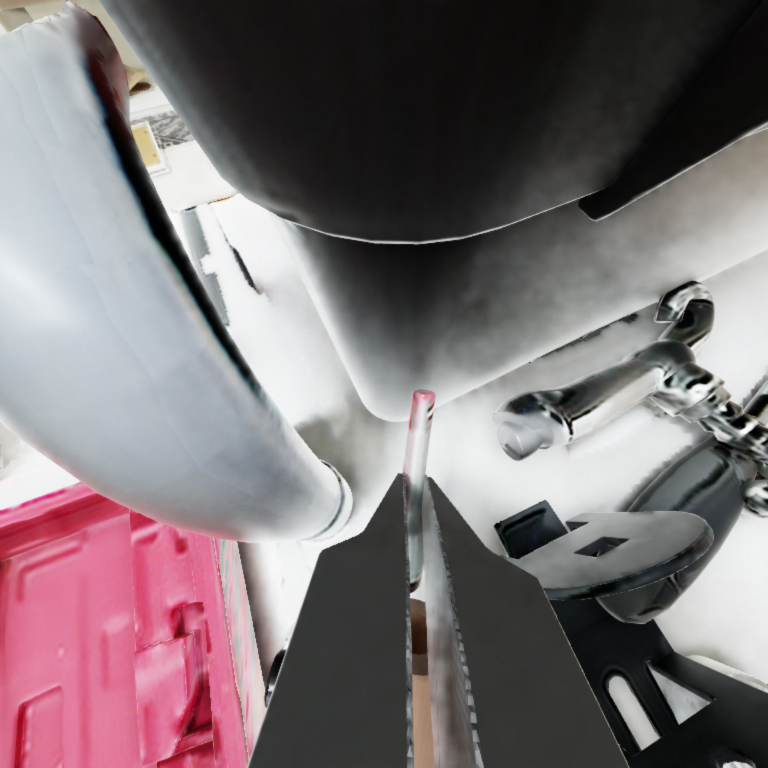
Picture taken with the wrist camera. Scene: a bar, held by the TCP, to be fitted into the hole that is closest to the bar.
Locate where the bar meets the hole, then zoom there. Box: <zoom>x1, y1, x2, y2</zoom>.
<zoom>320, 460, 600, 740</zoom>
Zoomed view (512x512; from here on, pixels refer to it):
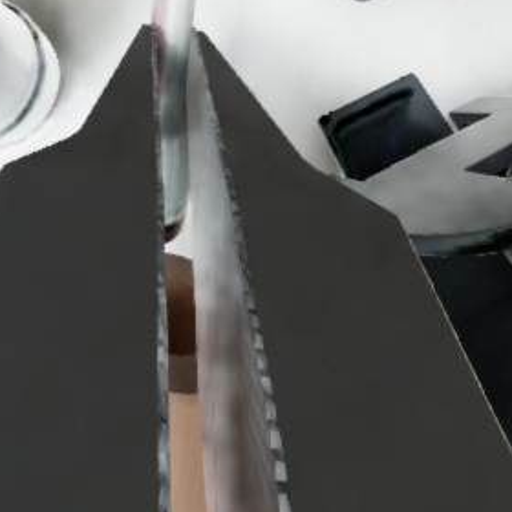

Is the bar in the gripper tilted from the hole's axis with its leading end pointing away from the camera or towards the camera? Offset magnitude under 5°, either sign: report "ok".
ok

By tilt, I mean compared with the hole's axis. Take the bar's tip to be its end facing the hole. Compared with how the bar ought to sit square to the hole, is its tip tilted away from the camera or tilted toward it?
Away from the camera

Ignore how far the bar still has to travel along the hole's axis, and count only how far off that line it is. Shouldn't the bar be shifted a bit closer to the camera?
Yes

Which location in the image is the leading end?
[150, 221]

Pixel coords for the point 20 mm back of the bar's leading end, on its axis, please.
[168, 89]

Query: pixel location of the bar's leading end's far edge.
[154, 197]

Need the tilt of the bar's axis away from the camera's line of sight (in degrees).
50

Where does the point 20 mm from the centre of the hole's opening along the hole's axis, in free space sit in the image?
[192, 157]

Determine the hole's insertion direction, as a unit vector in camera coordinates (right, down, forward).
[-0.13, 0.99, 0.06]

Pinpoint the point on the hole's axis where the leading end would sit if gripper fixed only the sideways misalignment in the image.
[174, 284]

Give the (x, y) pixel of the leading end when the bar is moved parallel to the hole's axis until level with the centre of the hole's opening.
[146, 246]
